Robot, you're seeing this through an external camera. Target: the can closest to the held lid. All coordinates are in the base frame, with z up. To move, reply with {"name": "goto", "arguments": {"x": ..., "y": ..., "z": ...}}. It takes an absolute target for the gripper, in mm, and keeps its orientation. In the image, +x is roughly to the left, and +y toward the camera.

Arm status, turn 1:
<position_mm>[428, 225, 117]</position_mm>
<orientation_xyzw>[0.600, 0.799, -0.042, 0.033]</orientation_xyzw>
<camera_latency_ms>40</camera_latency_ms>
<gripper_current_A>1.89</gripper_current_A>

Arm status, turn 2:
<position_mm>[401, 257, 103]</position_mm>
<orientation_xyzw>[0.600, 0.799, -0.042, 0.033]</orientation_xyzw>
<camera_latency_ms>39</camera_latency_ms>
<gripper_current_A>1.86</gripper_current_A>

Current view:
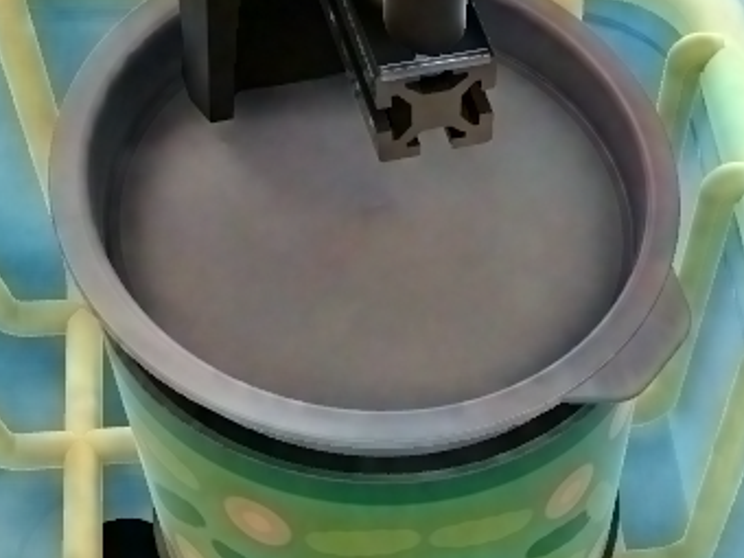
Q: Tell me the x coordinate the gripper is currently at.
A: 401 mm
